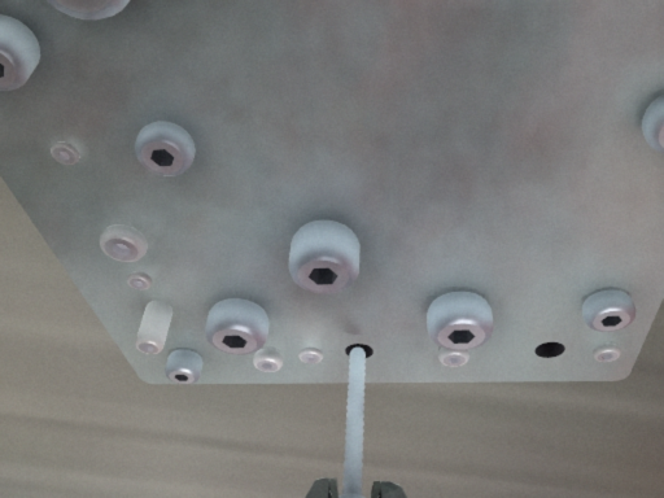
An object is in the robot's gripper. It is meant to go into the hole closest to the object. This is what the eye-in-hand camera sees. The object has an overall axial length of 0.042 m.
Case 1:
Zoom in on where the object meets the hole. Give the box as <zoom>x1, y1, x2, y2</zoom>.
<zoom>230, 198, 530, 498</zoom>
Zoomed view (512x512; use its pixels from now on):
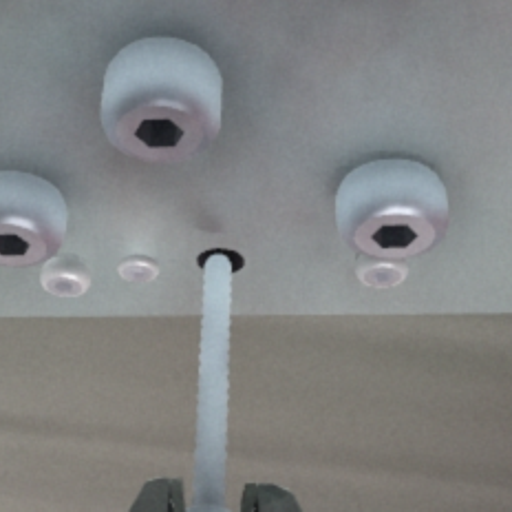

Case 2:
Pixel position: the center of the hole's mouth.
[220, 261]

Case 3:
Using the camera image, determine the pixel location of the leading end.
[218, 262]

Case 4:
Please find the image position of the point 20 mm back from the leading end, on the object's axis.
[213, 387]

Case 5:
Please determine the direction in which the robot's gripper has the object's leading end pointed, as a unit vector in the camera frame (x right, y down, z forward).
[0.06, -0.51, 0.86]

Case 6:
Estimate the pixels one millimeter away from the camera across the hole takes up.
4.2

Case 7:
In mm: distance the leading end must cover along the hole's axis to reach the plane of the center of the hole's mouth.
5 mm

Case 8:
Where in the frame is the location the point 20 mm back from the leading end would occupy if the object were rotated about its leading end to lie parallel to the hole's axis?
[212, 421]

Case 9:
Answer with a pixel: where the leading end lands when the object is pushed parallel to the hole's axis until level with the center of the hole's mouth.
[219, 227]

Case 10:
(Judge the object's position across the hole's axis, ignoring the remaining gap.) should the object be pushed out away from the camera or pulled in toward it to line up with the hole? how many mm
pushed out away from the camera, 8 mm

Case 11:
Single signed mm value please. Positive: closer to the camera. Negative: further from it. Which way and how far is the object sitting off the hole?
8

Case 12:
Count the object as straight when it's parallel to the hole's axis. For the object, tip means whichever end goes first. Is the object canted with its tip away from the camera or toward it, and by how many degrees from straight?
Tip away from the camera, 18°

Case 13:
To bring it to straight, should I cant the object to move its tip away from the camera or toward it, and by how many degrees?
Tip toward the camera, 18°

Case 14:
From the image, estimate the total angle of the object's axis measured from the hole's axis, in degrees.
18°
